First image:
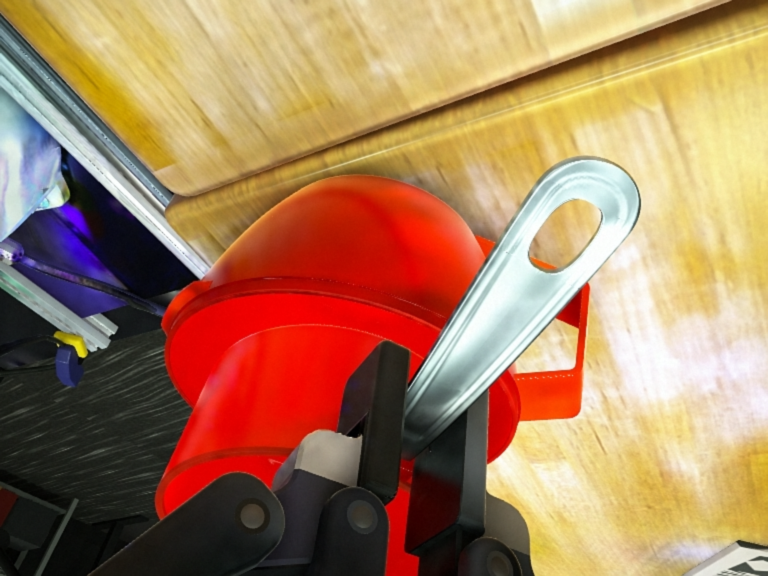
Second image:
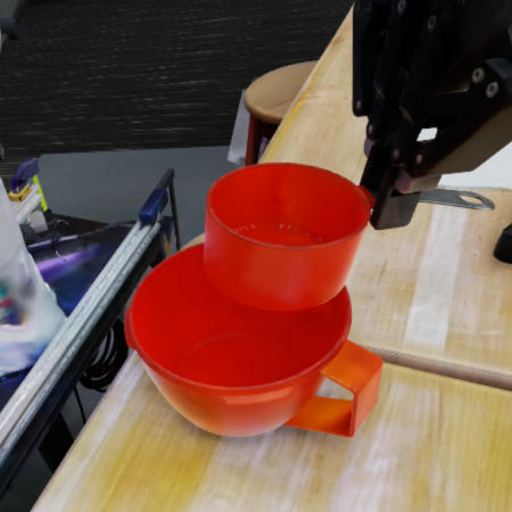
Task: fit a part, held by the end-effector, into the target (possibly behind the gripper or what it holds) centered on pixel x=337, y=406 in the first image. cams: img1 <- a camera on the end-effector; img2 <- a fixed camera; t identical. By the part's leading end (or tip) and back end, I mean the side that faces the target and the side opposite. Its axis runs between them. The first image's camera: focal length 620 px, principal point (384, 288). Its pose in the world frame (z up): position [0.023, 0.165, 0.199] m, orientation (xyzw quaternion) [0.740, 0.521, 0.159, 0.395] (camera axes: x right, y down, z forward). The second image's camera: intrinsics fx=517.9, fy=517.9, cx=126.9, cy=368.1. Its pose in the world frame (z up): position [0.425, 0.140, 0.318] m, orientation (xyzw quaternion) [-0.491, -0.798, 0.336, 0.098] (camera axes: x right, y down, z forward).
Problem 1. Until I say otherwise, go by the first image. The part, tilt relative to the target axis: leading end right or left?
Left

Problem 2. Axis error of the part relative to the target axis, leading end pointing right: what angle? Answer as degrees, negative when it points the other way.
-2

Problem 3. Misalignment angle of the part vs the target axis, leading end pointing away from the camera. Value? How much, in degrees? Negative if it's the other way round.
7

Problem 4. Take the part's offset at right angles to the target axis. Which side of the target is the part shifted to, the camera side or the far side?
The camera side, 27.8 mm.

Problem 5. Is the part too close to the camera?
Yes.
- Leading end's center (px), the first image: (336, 410)
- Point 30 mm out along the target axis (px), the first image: (318, 479)
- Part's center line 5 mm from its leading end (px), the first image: (333, 423)
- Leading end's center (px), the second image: (273, 265)
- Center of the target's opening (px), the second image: (235, 303)
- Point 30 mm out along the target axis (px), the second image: (234, 266)
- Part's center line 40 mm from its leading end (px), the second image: (285, 208)
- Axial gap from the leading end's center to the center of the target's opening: 16.6 mm
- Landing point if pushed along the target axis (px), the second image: (272, 286)
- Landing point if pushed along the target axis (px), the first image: (347, 369)

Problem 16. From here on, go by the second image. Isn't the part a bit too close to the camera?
No

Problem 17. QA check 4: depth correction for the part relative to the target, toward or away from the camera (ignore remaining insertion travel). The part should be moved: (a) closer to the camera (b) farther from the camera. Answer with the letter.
a

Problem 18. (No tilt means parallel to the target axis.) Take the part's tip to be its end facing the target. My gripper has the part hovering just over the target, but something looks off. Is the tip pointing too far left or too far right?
Too far left.
